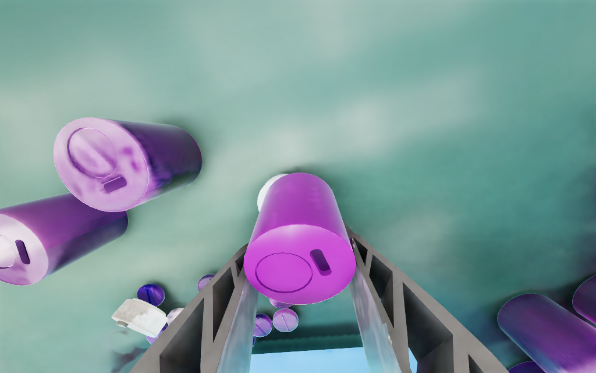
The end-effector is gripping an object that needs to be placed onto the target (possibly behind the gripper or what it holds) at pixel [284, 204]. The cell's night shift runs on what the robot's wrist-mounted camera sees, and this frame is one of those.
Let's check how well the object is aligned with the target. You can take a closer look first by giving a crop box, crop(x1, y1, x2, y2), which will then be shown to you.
crop(240, 150, 380, 290)
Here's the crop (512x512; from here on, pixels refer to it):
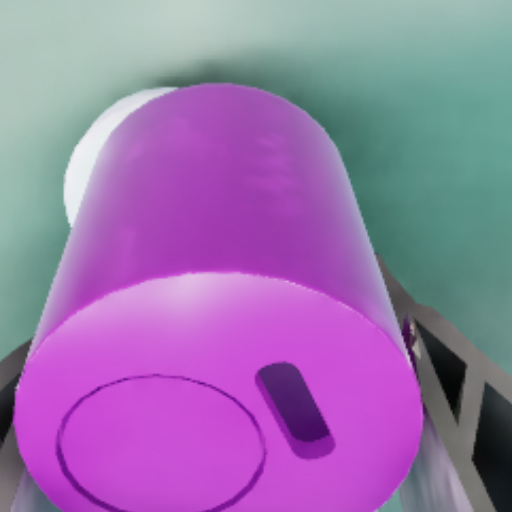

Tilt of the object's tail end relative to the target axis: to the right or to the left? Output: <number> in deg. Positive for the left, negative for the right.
-3

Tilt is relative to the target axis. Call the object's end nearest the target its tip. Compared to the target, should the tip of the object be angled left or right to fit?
Right.

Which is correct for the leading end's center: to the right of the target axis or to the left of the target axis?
Right

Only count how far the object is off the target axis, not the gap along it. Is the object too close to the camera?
Yes.

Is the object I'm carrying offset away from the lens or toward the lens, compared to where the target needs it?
It's offset toward the lens.

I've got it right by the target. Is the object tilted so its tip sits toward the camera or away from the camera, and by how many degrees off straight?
Tip toward the camera, 11°

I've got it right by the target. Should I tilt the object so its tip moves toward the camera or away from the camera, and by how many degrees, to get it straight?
Tip away from the camera, 11°

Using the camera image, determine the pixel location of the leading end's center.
[218, 202]

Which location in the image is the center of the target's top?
[163, 199]

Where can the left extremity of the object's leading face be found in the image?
[89, 183]

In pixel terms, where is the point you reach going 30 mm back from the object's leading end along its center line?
[217, 436]

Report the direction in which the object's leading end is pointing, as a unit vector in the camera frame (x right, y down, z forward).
[0.01, -0.43, 0.90]

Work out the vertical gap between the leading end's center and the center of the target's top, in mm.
5 mm

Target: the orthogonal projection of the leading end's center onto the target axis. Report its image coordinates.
[159, 214]

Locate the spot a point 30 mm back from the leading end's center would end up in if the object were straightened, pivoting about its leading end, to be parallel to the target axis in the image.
[208, 363]

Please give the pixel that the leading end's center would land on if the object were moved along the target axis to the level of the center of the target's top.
[219, 188]
